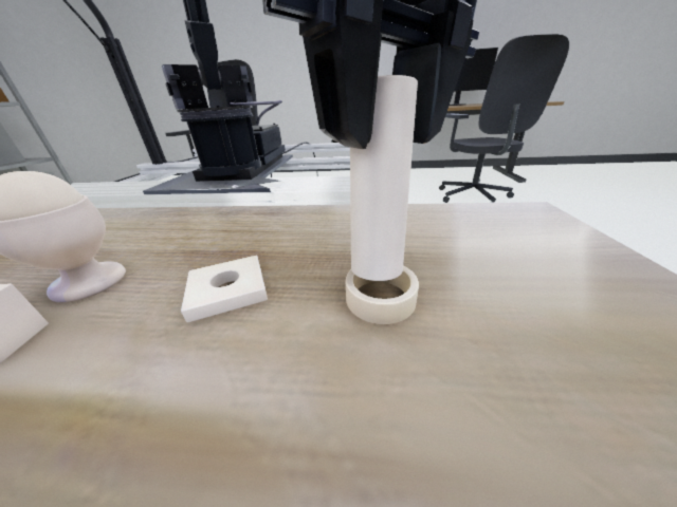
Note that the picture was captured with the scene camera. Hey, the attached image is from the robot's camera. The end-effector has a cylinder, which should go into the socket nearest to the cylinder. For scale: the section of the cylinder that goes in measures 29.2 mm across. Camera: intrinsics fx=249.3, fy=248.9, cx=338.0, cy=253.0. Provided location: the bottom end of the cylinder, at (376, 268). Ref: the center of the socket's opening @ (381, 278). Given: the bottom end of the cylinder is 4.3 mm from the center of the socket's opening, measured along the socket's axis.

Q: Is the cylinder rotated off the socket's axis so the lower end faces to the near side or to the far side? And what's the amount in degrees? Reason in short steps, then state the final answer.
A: Lower end at (376, 268)
50 mm back along its center line: (379, 178)
If it were straight, that would be at (379, 181)
The difference has a component of 4.0 px to the far side
At about 0.56 px/mm, that's 4.0 / 0.56 = 7.1 mm
Its rear end leans asin(7.1 / 50) = 8° that way, so its lower end points to the near side
=> 8° to the near side
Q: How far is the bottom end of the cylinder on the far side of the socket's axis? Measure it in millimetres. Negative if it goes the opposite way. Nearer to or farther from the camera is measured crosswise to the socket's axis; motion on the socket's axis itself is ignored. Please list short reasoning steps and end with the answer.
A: Lower end at (376, 268), socket at (381, 278)
Gap along the axis ≈ 4.3 mm
Pushed straight in, it lands at (376, 274)
Its miss has a component of 3.9 px to the far side
Scale that way ≈ 1.03 px/mm
Offset = 3.9 / 1.03 = 3.8 mm
=> 3.8
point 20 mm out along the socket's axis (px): (382, 248)
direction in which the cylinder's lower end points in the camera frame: [0.03, 0.92, 0.39]
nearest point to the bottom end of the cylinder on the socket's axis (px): (381, 272)
